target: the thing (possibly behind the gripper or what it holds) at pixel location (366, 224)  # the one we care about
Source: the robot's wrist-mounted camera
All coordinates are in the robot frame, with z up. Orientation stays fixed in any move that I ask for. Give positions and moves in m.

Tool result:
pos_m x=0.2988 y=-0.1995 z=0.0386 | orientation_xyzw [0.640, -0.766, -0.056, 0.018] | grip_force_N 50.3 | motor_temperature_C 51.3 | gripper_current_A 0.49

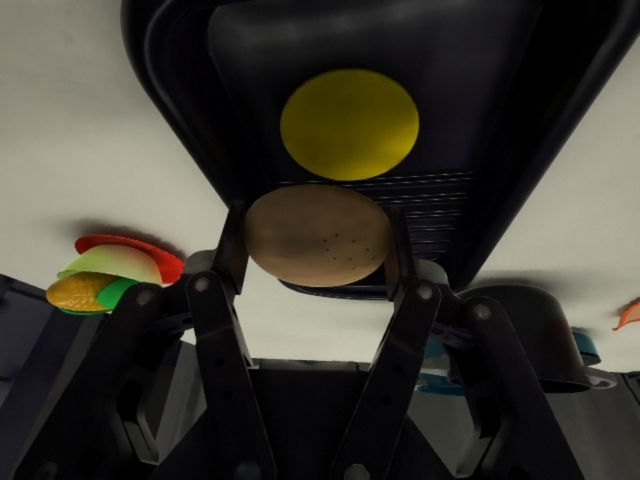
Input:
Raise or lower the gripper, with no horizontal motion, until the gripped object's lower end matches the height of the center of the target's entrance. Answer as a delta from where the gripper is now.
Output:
x=0.0000 y=0.0000 z=-0.0163
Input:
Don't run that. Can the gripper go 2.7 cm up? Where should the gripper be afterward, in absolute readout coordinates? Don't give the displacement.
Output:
x=0.2988 y=-0.1995 z=0.0656
